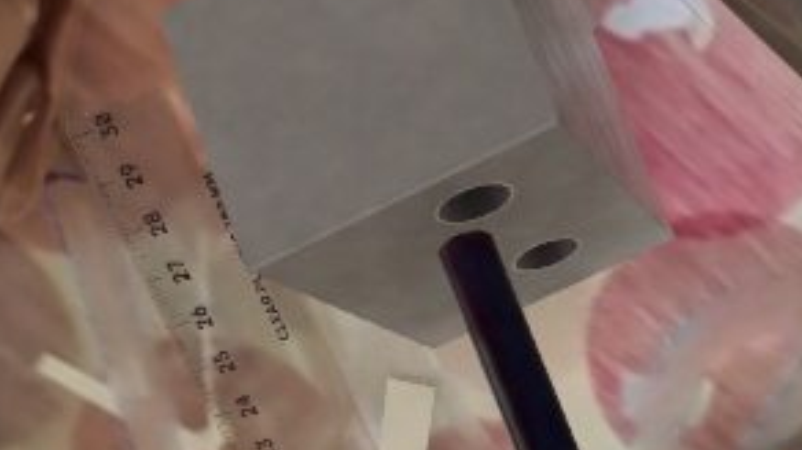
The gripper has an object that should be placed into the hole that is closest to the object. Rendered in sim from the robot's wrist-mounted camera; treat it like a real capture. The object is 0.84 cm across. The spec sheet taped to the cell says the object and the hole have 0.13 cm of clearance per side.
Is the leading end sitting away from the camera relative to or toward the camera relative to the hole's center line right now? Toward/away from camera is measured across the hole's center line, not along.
Toward
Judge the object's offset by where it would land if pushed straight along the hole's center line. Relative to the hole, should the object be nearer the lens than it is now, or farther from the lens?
Farther
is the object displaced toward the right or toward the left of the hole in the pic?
toward the left
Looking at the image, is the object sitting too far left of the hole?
Yes
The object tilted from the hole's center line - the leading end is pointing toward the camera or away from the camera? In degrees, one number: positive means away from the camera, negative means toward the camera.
1
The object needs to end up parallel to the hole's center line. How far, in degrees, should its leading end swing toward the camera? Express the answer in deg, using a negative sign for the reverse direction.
1
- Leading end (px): (463, 243)
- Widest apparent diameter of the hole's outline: 76 px
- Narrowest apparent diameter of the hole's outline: 31 px
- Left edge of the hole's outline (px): (438, 216)
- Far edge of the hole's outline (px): (479, 218)
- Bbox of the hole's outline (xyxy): [438, 184, 510, 222]
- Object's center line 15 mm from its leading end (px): (501, 336)
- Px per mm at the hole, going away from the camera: 2.8
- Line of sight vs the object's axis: 67°
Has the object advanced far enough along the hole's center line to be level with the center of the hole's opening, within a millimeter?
No
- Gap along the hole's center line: 5.8 mm
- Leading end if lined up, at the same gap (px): (488, 239)
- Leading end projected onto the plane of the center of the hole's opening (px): (450, 206)
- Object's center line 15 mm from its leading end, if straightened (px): (499, 338)
